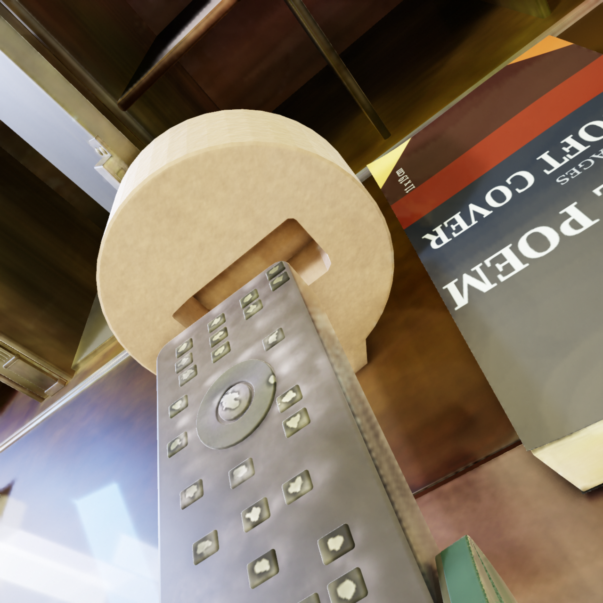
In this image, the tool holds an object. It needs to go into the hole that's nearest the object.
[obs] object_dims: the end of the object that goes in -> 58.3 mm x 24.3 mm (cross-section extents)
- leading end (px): (237, 321)
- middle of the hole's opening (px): (252, 289)
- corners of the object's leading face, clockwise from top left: (159, 347), (278, 257), (314, 297), (200, 379)
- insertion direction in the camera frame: [-0.18, -0.55, 0.82]
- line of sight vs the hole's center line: 33 degrees
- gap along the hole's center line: 19.5 mm
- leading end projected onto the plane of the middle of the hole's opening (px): (233, 292)
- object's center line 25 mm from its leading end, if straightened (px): (243, 367)
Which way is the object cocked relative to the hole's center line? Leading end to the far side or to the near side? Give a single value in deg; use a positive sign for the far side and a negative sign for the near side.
-1
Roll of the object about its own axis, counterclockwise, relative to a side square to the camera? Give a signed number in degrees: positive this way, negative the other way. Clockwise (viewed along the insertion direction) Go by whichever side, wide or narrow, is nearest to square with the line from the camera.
+28
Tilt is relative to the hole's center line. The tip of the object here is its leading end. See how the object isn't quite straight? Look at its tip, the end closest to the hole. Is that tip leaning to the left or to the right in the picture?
Left
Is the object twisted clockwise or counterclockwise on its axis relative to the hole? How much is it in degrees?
3 degrees clockwise
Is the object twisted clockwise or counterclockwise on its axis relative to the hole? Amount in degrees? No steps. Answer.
3 degrees clockwise
